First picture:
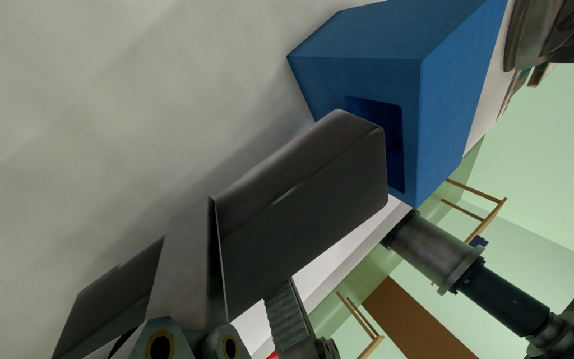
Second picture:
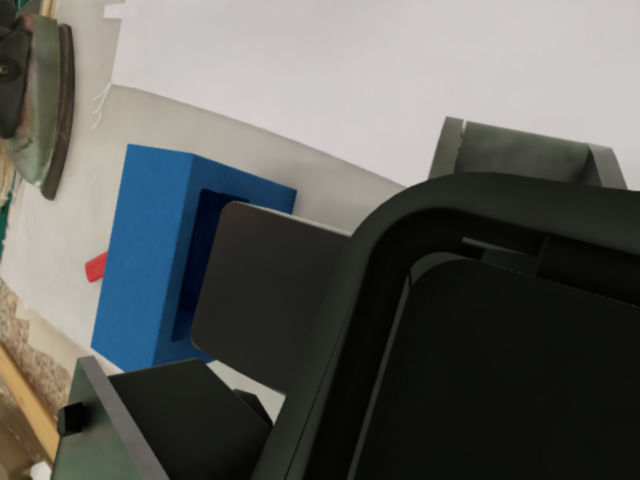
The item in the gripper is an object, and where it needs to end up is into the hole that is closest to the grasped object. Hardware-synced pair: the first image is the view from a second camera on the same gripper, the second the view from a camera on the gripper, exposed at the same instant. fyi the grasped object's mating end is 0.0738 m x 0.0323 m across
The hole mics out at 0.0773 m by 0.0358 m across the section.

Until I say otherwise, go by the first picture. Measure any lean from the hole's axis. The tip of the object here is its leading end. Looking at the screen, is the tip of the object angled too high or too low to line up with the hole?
Too low
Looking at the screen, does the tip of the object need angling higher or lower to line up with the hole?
Higher
